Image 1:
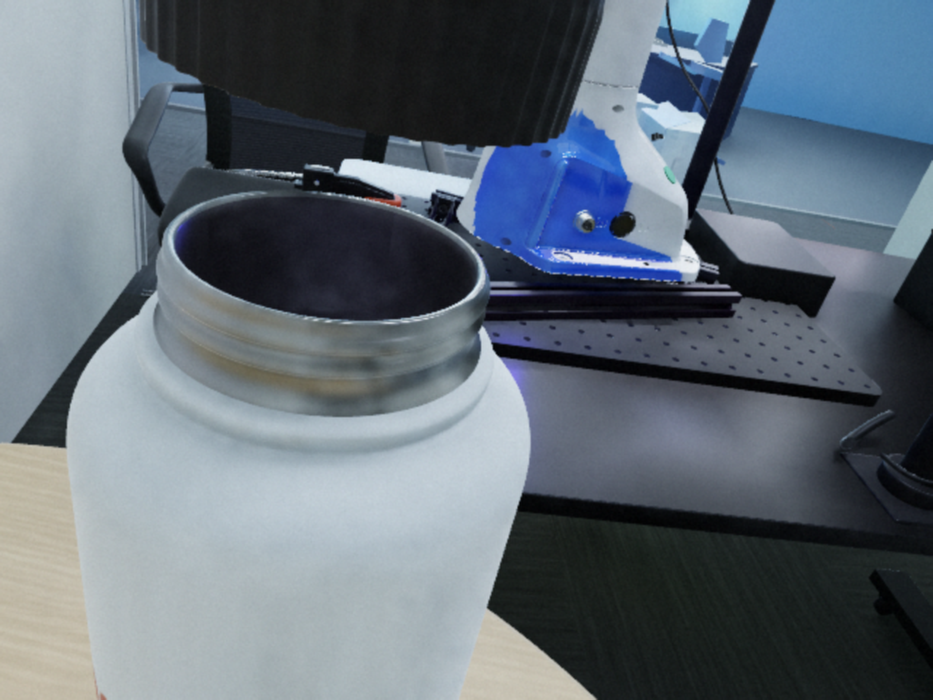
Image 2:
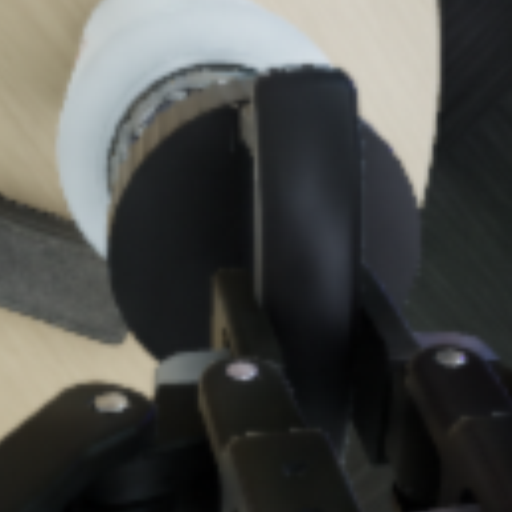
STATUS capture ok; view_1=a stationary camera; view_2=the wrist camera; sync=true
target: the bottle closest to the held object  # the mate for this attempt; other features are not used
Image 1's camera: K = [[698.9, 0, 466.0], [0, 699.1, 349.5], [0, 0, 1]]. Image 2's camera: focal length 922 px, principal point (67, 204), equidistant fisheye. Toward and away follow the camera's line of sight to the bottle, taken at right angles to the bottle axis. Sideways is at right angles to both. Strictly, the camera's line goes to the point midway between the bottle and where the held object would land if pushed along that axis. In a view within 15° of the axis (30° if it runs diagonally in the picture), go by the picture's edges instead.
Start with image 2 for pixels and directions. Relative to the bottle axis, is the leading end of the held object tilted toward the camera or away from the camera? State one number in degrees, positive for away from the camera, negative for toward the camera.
-3

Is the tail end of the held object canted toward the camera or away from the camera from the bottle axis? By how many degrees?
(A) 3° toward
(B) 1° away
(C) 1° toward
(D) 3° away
D
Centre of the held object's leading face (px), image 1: (367, 73)
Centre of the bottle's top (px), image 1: (333, 245)
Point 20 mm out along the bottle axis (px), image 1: (345, 135)
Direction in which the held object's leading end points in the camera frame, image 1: [-0.23, 0.83, 0.51]
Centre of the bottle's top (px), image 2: (222, 187)
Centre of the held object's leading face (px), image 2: (254, 220)
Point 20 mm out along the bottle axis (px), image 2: (231, 211)
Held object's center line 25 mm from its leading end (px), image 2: (272, 264)
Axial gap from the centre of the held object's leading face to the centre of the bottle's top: 29.8 mm
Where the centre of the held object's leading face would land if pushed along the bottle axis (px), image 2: (238, 185)
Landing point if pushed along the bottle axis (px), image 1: (348, 240)

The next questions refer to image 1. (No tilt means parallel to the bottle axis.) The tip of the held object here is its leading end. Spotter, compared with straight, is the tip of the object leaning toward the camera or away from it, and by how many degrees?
Away from the camera, 2°

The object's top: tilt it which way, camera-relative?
Away from the camera.

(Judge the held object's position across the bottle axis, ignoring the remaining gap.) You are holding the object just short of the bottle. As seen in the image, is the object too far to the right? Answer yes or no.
Yes
